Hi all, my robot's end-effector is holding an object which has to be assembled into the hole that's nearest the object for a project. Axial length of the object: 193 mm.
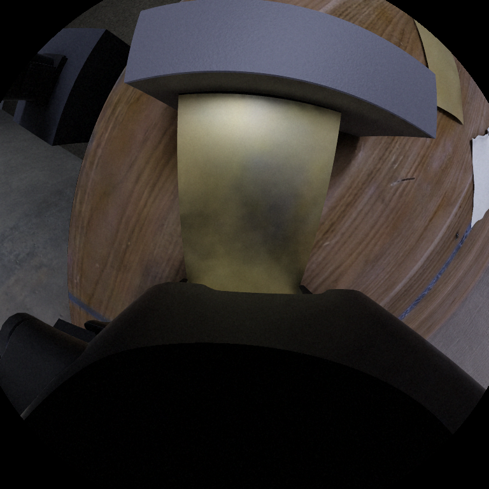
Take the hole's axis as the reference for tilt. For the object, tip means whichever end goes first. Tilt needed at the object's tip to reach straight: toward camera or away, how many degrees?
Away, 6°

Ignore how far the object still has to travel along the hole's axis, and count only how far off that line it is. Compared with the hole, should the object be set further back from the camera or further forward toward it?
Further back

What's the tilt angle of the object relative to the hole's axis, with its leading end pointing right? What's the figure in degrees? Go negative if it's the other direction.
0
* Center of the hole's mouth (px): x=263, y=94
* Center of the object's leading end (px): x=263, y=96
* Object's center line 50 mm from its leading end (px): x=253, y=192
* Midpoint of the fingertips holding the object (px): x=242, y=288
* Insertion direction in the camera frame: [0.08, -0.89, -0.45]
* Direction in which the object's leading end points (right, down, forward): [0.08, -0.84, -0.54]
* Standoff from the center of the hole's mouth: 1.8 mm
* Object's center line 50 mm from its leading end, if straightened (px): x=254, y=195
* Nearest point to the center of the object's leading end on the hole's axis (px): x=262, y=97
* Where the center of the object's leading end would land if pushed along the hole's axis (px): x=263, y=92
